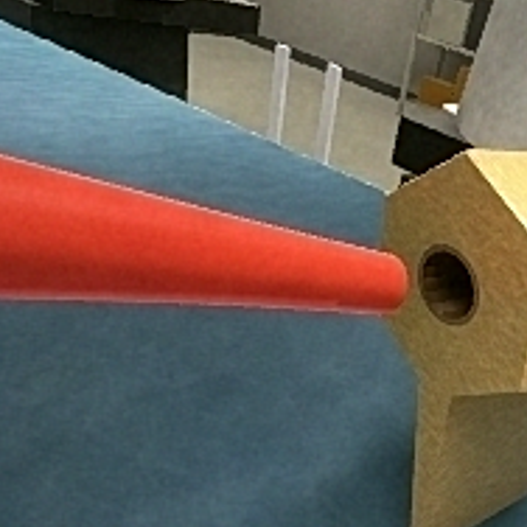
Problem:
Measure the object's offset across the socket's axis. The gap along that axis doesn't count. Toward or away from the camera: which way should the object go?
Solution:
Away from the camera
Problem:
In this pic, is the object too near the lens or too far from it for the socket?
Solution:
Too near
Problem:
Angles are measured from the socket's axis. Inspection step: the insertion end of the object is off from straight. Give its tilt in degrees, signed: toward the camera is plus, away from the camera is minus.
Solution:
-10°
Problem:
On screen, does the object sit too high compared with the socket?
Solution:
Yes
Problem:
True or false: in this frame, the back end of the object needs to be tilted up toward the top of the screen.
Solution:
False
